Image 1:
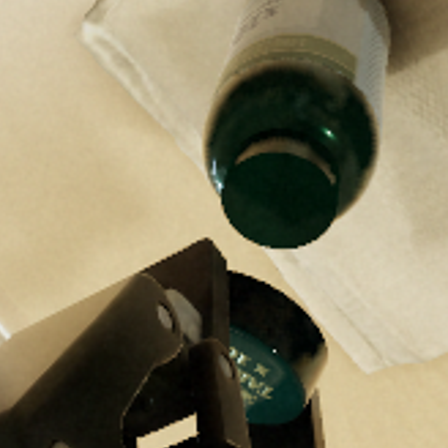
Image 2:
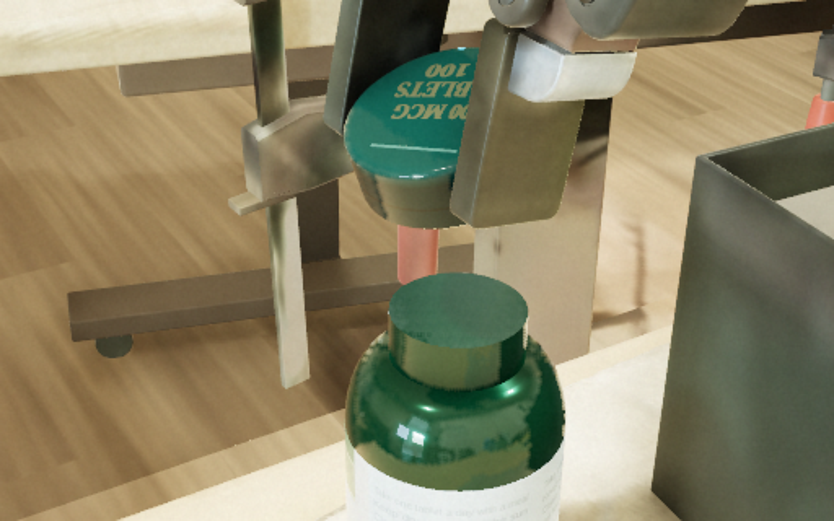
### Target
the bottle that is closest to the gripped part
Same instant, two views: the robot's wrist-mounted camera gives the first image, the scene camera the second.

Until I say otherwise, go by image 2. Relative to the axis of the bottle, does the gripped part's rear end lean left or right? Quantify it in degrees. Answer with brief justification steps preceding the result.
Leading end at [458, 162]
10 mm back along its center line: [445, 122]
If it were straight, that would be at [459, 115]
The difference has a component of 14.0 px left
At about 5.17 px/mm, that's 14.0 / 5.17 = 2.7 mm
Its rear end leans asin(2.7 / 10) = 16° that way, so its leading end points right
Final answer: 16° left
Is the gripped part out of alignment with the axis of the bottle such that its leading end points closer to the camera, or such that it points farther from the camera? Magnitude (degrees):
12° farther
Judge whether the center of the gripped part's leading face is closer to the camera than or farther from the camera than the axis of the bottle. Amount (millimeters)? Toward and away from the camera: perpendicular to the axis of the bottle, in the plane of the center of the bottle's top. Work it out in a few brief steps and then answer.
Image 2: leading end at [458, 162], bottle at [458, 308]
Image 1: leading end at [249, 327], bottle at [278, 202]
Let g be the gap along the axis, d the offset away from image 2's camera, and s the offset to the right in image 2
s ≈ -0.9 mm
In image 2 it looks 28.9 mm out along the axis: 0.84 g + 0.54 d = 28.9
In image 1 it looks 29.6 mm out along the axis: 0.58 g - 0.81 d - 0.02 s = 29.6
Solving: g = 39.6 mm, d = -8.1 mm
Final answer: 8.1 mm closer
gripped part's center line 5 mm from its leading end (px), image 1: [240, 343]
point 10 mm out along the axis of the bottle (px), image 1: [273, 225]
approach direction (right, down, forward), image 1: [0.15, -0.68, 0.71]
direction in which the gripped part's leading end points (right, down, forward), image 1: [0.43, -0.74, 0.52]
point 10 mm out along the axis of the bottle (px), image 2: [459, 269]
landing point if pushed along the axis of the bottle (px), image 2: [453, 328]
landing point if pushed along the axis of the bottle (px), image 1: [270, 226]
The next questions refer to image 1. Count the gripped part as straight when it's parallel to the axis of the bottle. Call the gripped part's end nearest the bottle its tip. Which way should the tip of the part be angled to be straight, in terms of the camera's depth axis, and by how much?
Away from the camera, 13°
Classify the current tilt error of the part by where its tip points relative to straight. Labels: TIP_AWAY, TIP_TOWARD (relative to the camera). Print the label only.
TIP_TOWARD
